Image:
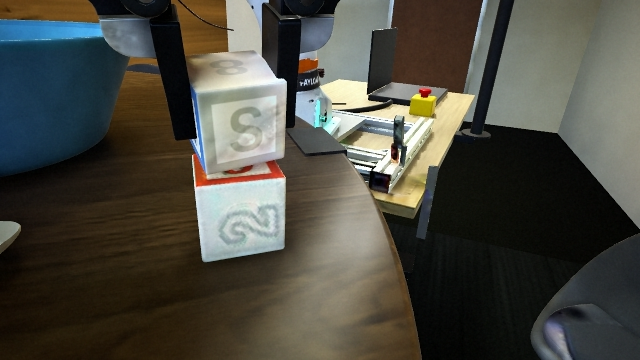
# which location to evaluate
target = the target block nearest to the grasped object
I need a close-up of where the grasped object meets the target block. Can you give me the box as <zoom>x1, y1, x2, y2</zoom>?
<zoom>170, 70, 350, 250</zoom>
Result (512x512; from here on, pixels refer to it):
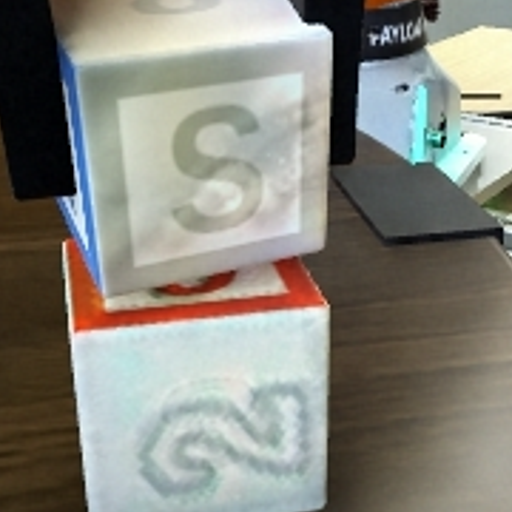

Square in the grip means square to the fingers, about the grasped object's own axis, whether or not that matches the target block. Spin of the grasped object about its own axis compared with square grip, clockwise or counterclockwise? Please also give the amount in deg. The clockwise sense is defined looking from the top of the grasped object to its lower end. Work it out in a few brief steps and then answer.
Across its lower end, its midline runs from (71, 236) to (285, 194)
Square in the fingers, that would run from (68, 227) to (289, 202)
So it's rolled about 8° counterclockwise
=> 8° counterclockwise

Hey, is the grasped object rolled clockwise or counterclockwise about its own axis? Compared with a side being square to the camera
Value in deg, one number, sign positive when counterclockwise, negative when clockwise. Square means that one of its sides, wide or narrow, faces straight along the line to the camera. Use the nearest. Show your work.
Across its lower end, its midline runs from (71, 236) to (285, 194)
Square to the camera, that would run from (68, 218) to (292, 211)
So it's rolled about 16° counterclockwise
=> 16

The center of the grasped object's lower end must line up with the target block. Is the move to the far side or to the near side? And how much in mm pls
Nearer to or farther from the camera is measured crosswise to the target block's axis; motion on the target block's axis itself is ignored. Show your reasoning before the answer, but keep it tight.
Lower end at (183, 214), target block at (188, 268)
Gap along the axis ≈ 4.4 mm
Pushed straight on, it lands at (185, 246)
Its miss has a component of 22.1 px to the far side
Scale that way ≈ 2.93 px/mm
Offset = 22.1 / 2.93 = 7.5 mm
=> 7.5 mm to the near side

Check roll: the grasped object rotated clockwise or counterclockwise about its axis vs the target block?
counterclockwise

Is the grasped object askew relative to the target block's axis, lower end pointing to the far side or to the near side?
far side

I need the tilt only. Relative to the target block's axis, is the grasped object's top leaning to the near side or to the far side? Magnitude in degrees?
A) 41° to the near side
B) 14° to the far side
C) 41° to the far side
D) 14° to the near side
D
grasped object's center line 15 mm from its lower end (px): (177, 112)
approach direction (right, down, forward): [-0.04, 0.90, 0.43]
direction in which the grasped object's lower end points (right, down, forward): [-0.10, 0.77, 0.63]
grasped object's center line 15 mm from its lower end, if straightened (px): (175, 100)
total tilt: 14°
